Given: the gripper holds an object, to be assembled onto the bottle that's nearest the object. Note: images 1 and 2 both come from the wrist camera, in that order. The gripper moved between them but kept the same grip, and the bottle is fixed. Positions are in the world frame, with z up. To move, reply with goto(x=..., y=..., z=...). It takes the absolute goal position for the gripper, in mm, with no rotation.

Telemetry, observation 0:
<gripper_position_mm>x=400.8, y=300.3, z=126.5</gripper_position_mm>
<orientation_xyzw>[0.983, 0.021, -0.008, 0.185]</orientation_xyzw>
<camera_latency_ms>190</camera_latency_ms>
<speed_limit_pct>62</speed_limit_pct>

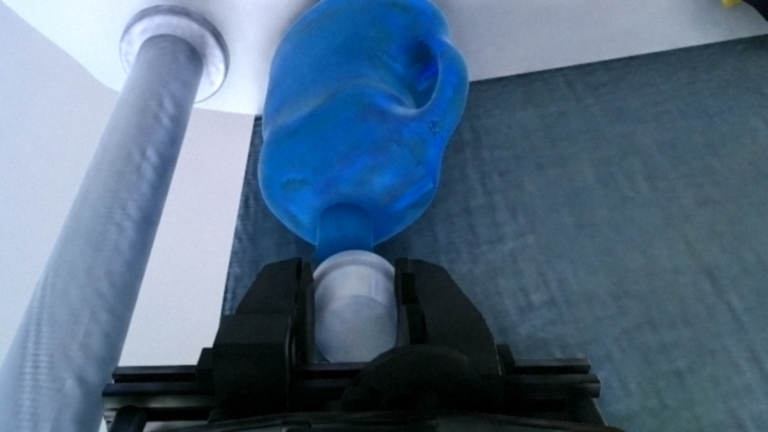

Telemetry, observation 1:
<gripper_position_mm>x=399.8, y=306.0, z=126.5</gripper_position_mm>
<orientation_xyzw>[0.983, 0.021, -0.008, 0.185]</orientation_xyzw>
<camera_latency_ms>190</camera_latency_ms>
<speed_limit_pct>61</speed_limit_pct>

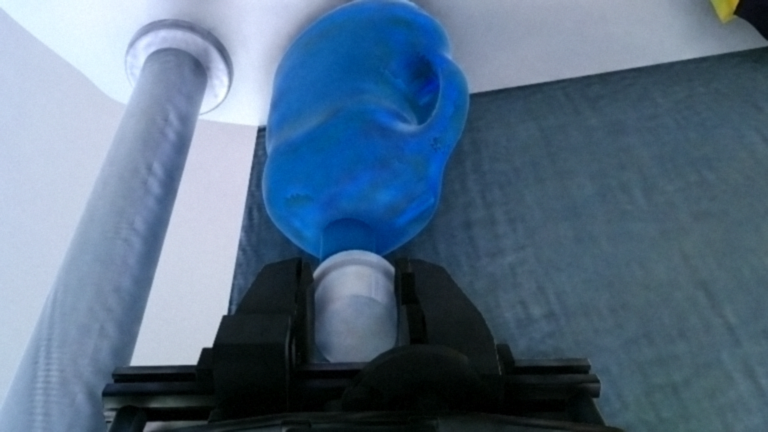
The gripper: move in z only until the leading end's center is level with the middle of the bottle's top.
goto(x=399.8, y=306.0, z=118.8)
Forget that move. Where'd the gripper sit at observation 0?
x=400.8, y=300.3, z=126.5
